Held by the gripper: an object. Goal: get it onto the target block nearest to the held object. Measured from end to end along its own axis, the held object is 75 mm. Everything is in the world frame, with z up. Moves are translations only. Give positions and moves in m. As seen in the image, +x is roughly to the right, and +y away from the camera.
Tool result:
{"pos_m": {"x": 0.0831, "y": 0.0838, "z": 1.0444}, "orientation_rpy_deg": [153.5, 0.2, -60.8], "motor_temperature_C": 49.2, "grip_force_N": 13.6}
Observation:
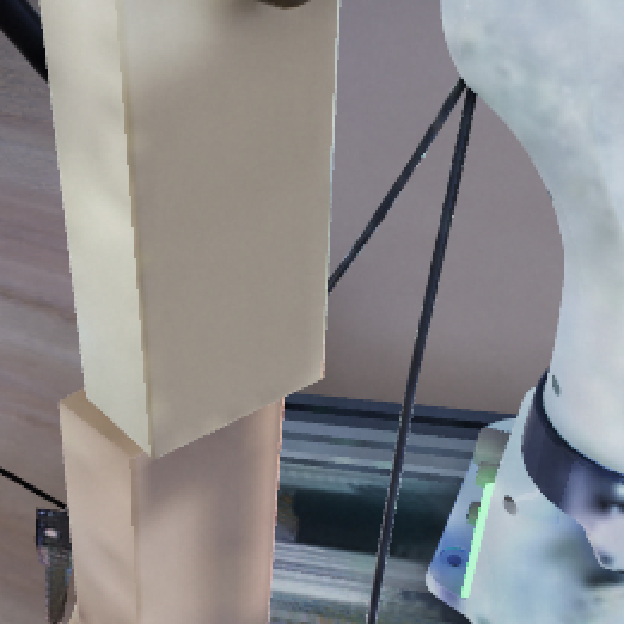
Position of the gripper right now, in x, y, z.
{"x": 0.0831, "y": 0.0838, "z": 1.0444}
